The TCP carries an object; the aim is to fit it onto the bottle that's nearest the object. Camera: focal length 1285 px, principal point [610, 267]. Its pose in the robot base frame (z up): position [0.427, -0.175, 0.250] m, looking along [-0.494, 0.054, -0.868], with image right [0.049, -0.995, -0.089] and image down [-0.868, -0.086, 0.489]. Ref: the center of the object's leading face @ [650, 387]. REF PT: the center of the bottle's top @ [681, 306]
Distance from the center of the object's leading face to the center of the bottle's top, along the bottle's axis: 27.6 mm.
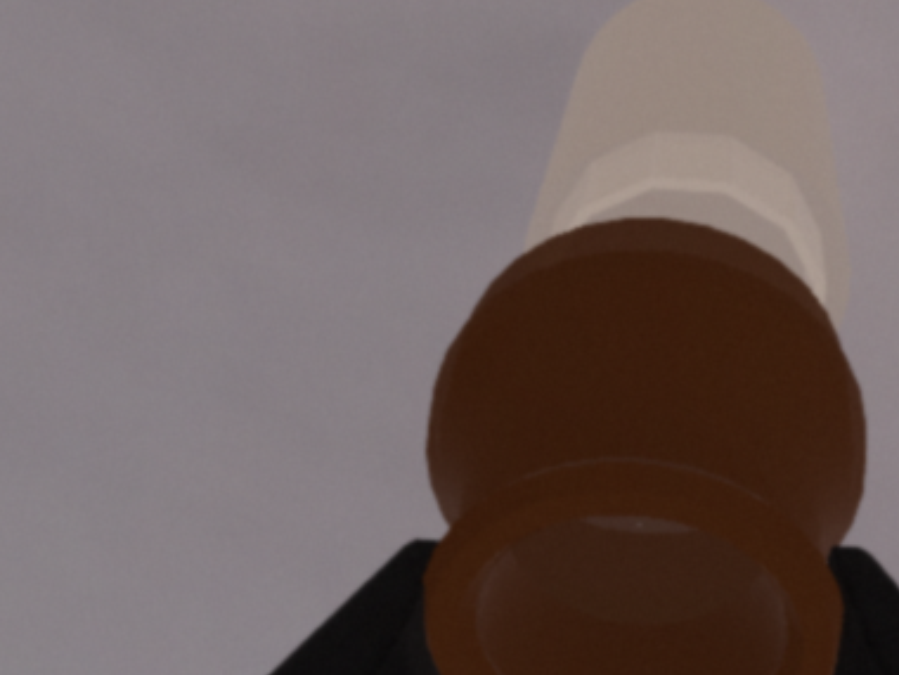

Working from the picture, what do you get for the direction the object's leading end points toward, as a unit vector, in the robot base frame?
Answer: [0.02, 0.02, -1.00]
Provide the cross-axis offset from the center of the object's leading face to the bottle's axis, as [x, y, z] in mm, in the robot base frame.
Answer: [-6.9, -2.6, 0.0]
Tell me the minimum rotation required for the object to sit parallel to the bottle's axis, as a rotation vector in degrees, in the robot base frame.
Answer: [-1, 1, 0]
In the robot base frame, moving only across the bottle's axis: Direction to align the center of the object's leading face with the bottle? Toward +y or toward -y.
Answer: -y
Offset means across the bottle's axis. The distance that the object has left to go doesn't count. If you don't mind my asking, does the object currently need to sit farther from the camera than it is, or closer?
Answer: farther
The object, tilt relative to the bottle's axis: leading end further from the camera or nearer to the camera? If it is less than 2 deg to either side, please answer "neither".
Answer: neither
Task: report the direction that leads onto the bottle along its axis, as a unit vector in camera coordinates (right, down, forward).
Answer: [0.09, -0.49, 0.87]
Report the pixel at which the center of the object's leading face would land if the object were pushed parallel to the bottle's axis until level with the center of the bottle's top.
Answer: [664, 254]
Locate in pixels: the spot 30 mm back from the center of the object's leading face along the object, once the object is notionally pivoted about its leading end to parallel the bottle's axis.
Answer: [626, 603]
